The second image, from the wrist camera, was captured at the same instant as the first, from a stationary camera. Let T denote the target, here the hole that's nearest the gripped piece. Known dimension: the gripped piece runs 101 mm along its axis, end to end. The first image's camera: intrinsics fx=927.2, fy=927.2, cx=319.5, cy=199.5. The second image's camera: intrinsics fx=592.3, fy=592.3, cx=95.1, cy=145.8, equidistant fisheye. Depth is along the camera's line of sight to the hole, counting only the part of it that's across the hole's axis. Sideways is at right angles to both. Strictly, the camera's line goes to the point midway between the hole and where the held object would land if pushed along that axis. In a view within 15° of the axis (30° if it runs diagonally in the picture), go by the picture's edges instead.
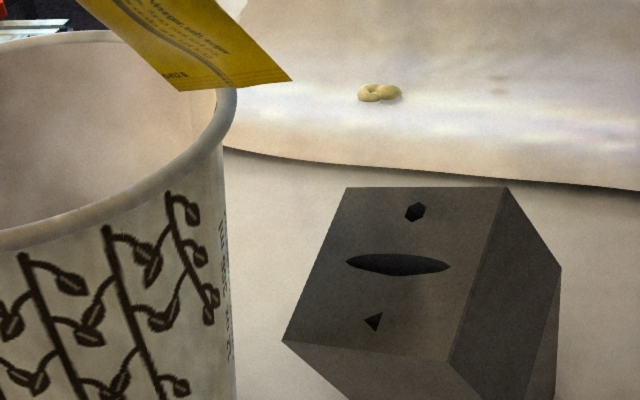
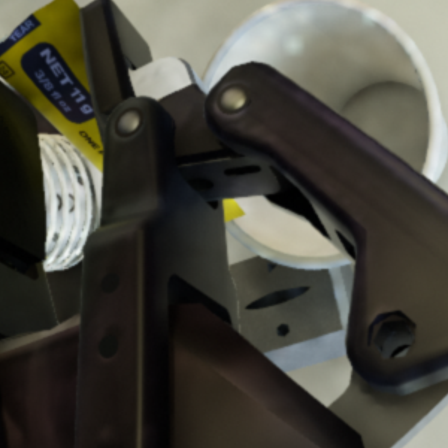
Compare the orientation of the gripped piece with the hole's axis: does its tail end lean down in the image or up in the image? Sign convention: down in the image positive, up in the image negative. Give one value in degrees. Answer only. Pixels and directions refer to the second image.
-4.4

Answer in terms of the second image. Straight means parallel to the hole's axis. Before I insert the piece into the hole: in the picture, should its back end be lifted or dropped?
Dropped

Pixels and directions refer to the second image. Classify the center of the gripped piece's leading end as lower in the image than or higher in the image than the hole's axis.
Higher

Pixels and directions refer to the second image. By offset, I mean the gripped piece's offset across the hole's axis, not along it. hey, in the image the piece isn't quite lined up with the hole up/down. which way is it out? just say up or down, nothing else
up

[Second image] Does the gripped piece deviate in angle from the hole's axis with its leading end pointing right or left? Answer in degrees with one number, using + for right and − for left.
0.7

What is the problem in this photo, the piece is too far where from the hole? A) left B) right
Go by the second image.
A

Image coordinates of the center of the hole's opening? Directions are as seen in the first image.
(395, 264)

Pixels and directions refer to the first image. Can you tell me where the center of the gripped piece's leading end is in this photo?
(233, 88)

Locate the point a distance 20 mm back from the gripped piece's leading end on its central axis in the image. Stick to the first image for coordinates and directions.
(163, 20)

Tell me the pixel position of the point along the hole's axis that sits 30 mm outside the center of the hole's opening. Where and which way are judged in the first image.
(330, 192)

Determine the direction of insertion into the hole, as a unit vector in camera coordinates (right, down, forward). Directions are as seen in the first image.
[0.52, 0.57, 0.64]

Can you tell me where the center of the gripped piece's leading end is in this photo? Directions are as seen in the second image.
(206, 228)

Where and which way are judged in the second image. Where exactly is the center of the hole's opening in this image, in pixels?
(277, 297)

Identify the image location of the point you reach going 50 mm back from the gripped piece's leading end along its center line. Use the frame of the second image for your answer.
(130, 143)

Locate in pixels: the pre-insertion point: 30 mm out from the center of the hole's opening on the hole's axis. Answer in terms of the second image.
(253, 273)

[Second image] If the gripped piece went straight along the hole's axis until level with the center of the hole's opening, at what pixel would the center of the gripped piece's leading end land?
(270, 294)

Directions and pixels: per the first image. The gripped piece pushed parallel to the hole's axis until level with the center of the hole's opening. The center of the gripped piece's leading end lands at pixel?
(400, 274)

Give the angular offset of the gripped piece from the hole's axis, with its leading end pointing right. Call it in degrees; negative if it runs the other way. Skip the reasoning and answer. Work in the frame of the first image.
3.3

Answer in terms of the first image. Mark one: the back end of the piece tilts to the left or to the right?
left
